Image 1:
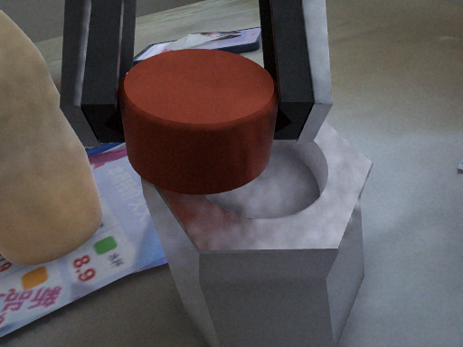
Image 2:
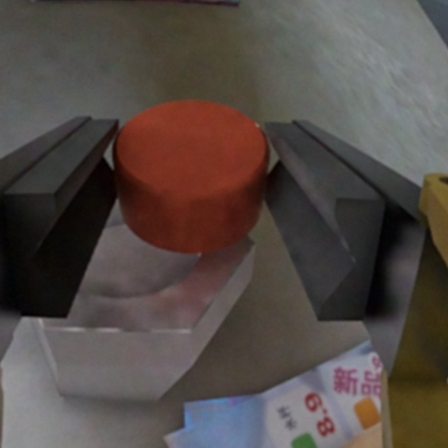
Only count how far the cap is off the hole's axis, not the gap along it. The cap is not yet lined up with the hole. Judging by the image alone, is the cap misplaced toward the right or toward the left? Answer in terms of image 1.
Toward the left
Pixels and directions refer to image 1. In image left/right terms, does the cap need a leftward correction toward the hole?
No
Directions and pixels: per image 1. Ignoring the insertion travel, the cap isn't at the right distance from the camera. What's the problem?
It's too close to the camera.
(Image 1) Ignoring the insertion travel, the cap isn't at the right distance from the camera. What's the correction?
Move it farther from the camera.
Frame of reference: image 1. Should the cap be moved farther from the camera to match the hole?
Yes
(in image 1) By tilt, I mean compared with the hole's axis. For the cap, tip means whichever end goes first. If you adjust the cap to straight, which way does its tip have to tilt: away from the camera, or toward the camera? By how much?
Away from the camera, 7.0 degrees
